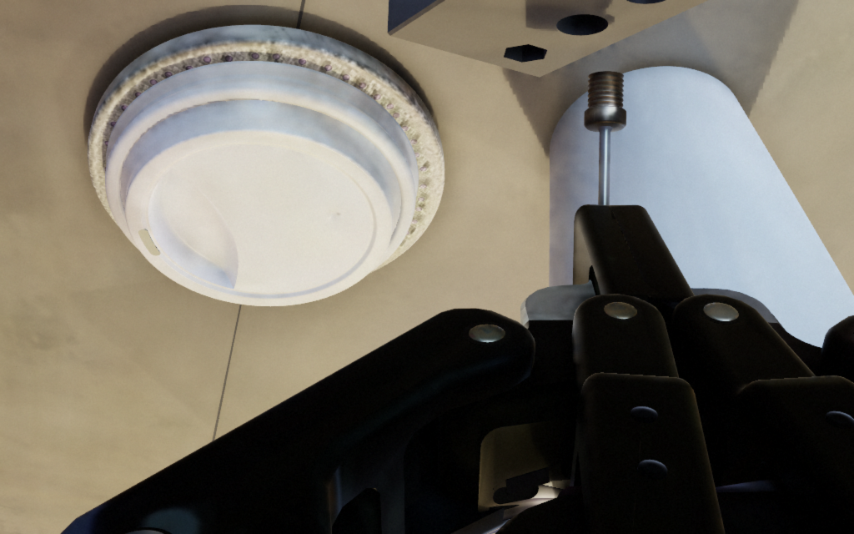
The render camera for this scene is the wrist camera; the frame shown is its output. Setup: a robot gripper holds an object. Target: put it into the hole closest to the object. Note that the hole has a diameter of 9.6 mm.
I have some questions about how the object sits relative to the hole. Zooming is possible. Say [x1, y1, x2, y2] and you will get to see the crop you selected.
[430, 0, 740, 310]
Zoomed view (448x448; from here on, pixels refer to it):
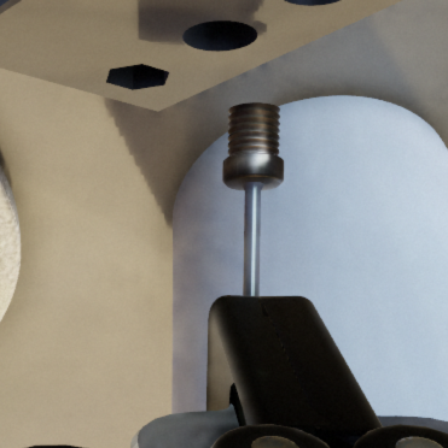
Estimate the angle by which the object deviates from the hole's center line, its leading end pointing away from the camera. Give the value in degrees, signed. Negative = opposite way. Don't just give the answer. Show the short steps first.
Leading end at (254, 110)
20 mm back along its center line: (251, 265)
If it were straight, that would be at (253, 263)
The difference has a component of 2.2 px further from the camera
At about 2.01 px/mm, that's 2.2 / 2.01 = 1.1 mm
Its tail end leans asin(1.1 / 20) = 3° that way, so its leading end points nearer to the camera
Final answer: -3
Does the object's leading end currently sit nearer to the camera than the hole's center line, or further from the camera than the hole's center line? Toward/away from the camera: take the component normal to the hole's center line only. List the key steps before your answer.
Leading end at (254, 110), hole at (219, 36)
Gap along the axis ≈ 10.8 mm
Pushed straight in, it lands at (254, 30)
Its miss has a component of 4.9 px nearer to the camera
Scale that way ≈ 3.2 px/mm
Offset = 4.9 / 3.2 = 1.5 mm
Final answer: nearer
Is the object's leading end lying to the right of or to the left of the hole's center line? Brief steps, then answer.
Leading end at (254, 110), hole at (219, 36)
Gap along the axis ≈ 10.8 mm
Pushed straight in, it lands at (254, 30)
Its miss has a component of 34.7 px to the right
Scale that way ≈ 7.9 px/mm
Offset = 34.7 / 7.9 = 4.4 mm
Final answer: right
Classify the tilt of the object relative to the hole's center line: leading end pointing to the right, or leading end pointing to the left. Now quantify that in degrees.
1 degree right
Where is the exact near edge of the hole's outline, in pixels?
(219, 20)
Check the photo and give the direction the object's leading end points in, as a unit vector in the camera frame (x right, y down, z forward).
[0.04, -0.99, 0.11]
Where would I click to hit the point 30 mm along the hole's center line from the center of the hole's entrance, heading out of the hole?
(217, 261)
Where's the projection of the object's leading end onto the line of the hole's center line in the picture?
(219, 115)
